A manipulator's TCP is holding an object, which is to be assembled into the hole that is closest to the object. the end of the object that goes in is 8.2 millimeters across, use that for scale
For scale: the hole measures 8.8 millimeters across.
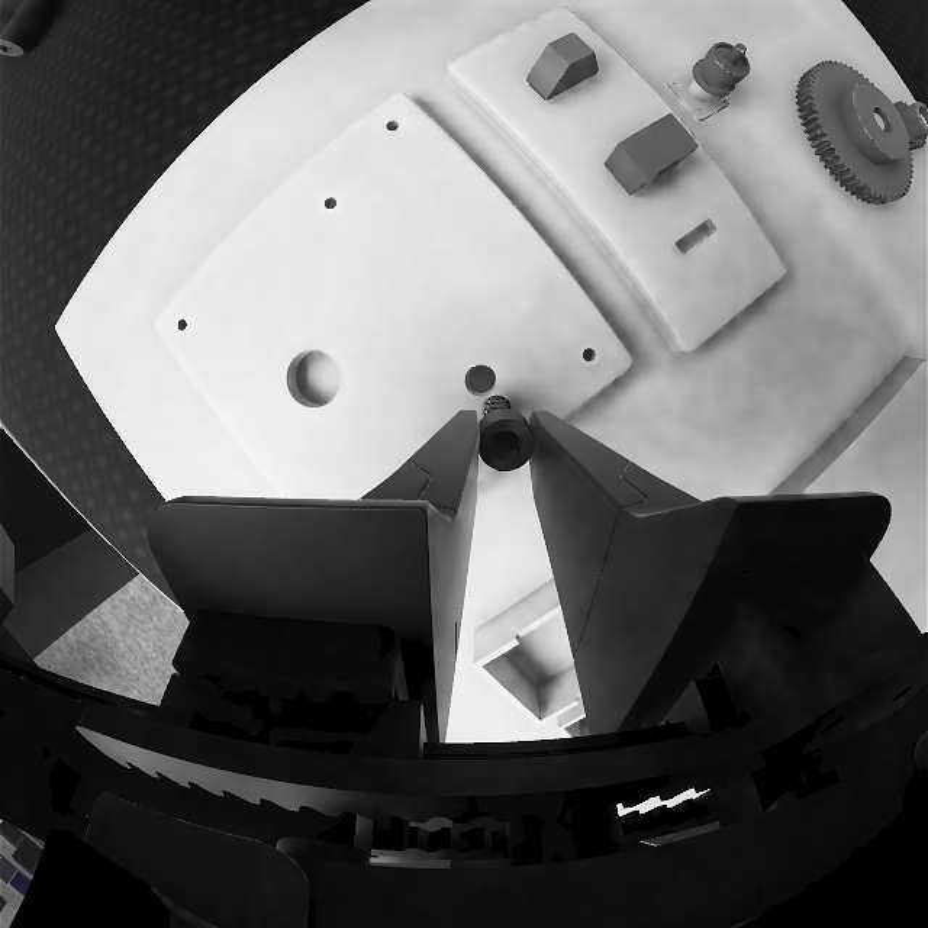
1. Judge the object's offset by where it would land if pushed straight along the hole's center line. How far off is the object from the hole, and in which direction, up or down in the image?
7.8 mm down

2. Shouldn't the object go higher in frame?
Yes

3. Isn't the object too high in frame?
No

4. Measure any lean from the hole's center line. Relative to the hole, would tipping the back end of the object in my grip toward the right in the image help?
No

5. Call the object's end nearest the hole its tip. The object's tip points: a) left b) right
a

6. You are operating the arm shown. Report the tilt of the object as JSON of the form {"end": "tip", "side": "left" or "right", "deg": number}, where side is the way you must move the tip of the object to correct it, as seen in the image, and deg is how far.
{"end": "tip", "side": "right", "deg": 3}

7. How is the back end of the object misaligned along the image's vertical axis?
Tilted down

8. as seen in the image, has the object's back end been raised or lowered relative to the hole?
it's been lowered.

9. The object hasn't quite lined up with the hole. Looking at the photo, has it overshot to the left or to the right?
It has overshot to the right.

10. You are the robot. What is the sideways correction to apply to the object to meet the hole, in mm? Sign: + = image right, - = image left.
-4.3 mm
